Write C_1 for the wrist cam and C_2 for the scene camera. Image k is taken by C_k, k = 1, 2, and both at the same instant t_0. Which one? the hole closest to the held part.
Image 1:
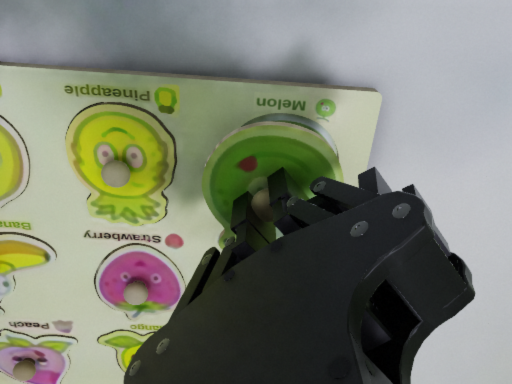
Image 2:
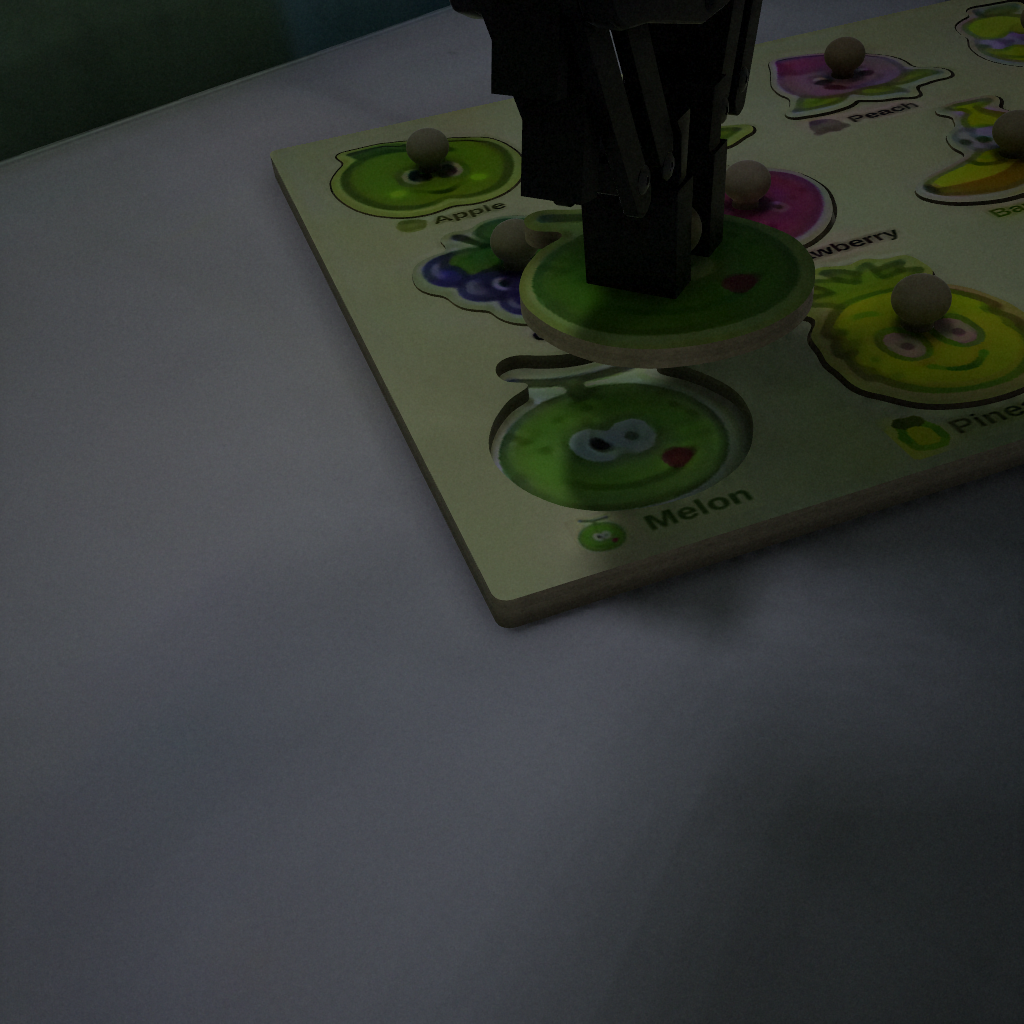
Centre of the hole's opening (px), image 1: [280, 178]
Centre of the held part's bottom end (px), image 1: [272, 198]
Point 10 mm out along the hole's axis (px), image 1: [281, 187]
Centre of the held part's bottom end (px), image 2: [648, 277]
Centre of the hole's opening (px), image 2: [606, 413]
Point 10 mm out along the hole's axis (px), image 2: [605, 374]
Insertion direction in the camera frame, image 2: [0.08, 0.76, 0.65]
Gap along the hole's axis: 35.1 mm
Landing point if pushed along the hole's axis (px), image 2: [649, 426]
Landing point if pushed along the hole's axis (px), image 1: [269, 161]

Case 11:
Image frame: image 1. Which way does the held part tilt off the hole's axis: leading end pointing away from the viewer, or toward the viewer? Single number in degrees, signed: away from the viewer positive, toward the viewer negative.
-1

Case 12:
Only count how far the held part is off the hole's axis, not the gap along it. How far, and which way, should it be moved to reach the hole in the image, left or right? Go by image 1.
4.3 mm right

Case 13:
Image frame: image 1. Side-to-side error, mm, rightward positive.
-4.3 mm

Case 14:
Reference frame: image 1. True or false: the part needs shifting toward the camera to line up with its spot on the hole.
False

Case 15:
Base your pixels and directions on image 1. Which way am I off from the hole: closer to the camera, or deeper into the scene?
Closer to the camera.

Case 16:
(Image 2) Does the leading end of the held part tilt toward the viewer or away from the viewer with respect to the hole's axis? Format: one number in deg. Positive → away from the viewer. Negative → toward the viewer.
-1
